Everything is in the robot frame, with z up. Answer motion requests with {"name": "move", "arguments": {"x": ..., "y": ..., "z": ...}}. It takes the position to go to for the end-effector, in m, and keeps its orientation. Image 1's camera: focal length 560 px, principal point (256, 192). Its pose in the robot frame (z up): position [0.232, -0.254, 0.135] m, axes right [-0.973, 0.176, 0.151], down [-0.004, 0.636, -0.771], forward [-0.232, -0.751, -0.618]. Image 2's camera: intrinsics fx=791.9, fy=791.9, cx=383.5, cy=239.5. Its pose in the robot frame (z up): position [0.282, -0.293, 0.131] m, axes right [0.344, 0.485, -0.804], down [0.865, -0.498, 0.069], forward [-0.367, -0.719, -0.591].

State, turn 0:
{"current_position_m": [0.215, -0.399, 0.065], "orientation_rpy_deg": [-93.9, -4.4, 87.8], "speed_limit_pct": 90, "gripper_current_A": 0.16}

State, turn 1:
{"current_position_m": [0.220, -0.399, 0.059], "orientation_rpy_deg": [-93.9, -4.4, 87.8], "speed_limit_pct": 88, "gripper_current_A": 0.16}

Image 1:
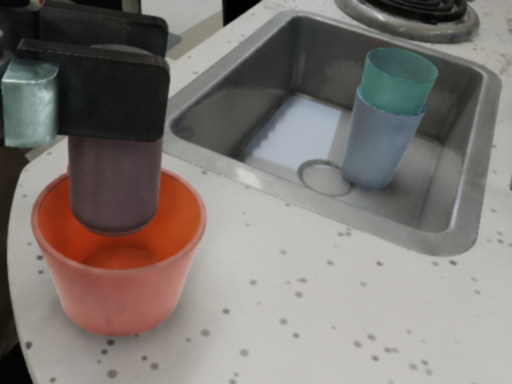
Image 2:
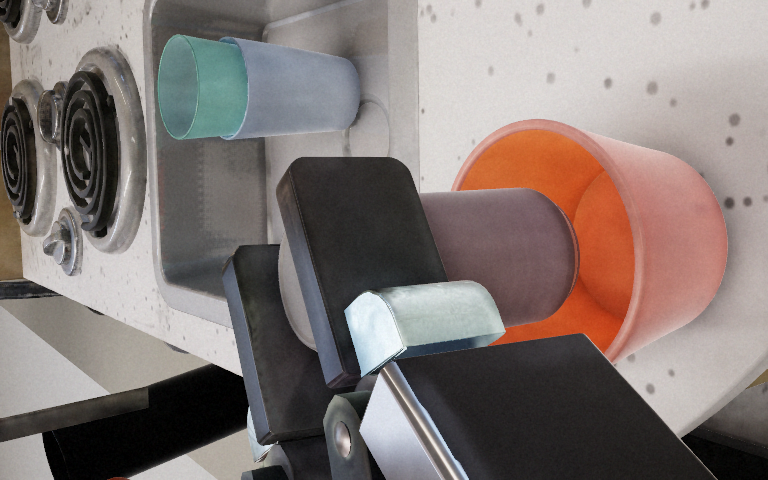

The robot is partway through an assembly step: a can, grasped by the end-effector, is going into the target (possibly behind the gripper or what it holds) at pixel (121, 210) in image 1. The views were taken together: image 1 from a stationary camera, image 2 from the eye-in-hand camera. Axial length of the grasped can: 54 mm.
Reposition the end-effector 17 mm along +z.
{"name": "move", "arguments": {"x": 0.220, "y": -0.399, "z": 0.076}}

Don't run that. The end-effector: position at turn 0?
[0.215, -0.399, 0.065]
